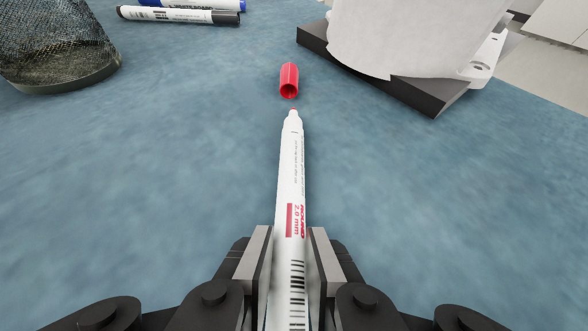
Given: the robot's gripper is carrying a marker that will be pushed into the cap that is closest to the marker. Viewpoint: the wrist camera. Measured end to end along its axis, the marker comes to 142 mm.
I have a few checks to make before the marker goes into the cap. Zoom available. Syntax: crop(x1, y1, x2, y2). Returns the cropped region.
crop(240, 40, 340, 140)
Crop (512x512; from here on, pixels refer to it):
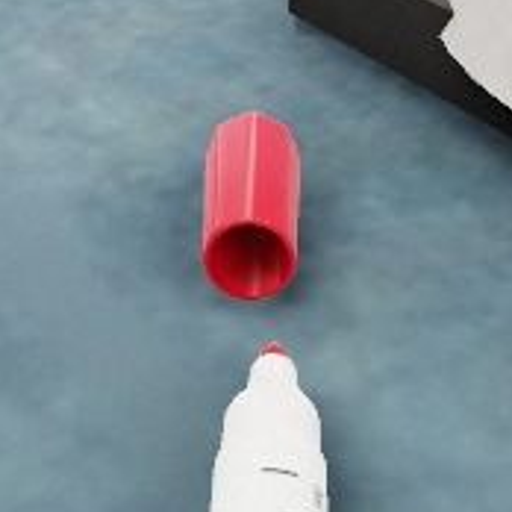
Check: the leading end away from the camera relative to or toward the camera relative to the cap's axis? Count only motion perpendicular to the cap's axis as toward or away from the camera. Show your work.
Leading end at (274, 347), cap at (249, 261)
Gap along the axis ≈ 26.2 mm
Pushed straight in, it lands at (275, 242)
Its miss has a component of 20.2 px toward the camera
Scale that way ≈ 5.53 px/mm
Offset = 20.2 / 5.53 = 3.7 mm
Answer: Toward
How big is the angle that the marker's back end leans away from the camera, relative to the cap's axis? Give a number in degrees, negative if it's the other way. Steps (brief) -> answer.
Leading end at (274, 347)
20 mm back along its center line: (271, 438)
If it were straight, that would be at (273, 442)
The difference has a component of 3.9 px toward the camera
At about 5.58 px/mm, that's 3.9 / 5.58 = 0.7 mm
Its back end leans asin(0.7 / 20) = 2° that way, so its leading end points away from the camera
Answer: -2
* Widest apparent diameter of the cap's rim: 82 px
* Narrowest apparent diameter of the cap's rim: 72 px
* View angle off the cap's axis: 34°
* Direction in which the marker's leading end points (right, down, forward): [0.02, -0.79, 0.62]
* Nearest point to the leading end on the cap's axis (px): (245, 366)
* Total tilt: 2°
